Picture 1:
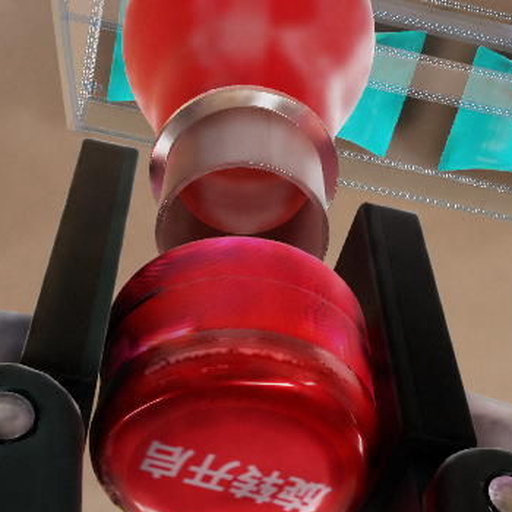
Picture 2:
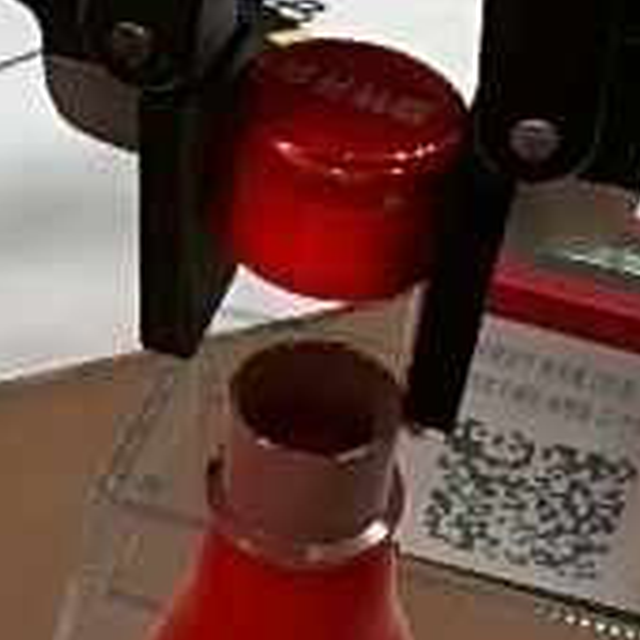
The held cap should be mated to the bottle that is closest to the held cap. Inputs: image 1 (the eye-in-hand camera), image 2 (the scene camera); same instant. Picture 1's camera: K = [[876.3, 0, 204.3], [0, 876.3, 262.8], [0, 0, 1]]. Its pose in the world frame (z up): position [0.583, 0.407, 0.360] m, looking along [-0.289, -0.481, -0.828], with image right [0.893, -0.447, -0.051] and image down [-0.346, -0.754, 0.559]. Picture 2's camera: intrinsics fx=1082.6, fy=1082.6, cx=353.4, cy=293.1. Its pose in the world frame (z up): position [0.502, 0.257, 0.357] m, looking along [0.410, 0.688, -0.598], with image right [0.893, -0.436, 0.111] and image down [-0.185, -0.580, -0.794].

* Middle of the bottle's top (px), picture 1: [241, 238]
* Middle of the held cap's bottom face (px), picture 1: [235, 335]
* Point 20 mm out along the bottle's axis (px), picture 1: [238, 331]
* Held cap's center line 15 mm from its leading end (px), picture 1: [235, 443]
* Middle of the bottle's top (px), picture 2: [317, 394]
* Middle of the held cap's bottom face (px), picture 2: [333, 226]
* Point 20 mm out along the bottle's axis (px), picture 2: [331, 273]
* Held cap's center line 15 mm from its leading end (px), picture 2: [349, 123]
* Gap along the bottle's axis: 25 mm
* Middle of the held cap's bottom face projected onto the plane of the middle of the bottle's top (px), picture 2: [315, 378]
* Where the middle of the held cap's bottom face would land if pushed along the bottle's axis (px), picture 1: [239, 218]
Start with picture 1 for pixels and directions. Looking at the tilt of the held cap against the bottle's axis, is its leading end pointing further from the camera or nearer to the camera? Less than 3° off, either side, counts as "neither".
Nearer
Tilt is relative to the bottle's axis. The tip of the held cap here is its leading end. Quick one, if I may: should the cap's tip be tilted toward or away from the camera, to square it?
Away
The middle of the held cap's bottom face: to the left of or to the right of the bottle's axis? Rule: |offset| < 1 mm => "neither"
neither
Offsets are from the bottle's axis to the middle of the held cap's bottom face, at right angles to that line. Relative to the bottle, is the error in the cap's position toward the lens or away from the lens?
Toward the lens
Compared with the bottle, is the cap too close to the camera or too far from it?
Too close
